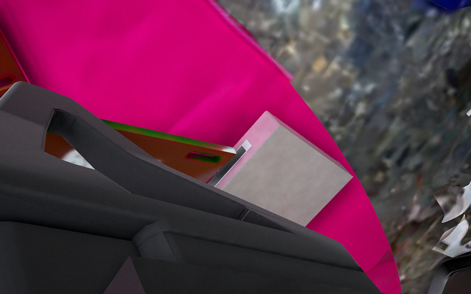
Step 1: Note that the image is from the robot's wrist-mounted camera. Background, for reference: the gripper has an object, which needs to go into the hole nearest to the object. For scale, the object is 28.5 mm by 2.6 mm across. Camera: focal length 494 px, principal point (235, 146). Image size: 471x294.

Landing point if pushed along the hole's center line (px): (215, 179)
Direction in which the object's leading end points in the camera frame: [0.67, 0.15, 0.73]
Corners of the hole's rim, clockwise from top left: (241, 145), (246, 150), (191, 211), (188, 205)

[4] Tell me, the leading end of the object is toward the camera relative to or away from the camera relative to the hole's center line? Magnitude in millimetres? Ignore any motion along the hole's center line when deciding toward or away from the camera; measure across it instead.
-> 0 mm

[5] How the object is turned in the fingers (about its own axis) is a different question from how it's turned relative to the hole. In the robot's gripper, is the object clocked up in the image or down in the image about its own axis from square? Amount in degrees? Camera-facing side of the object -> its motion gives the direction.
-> 16° down

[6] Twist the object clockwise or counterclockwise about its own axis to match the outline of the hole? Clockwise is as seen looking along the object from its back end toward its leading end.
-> Counterclockwise

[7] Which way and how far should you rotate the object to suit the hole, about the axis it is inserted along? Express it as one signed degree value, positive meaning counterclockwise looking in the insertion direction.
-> +14°
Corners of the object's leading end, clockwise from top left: (182, 195), (233, 147), (236, 153), (184, 201)
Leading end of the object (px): (208, 175)
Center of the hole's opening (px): (216, 178)

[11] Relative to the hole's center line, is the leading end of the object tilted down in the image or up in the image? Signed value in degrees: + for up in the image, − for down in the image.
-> 12

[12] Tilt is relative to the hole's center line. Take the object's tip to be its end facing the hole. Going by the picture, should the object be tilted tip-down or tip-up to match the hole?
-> tip-down
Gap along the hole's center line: 4 mm
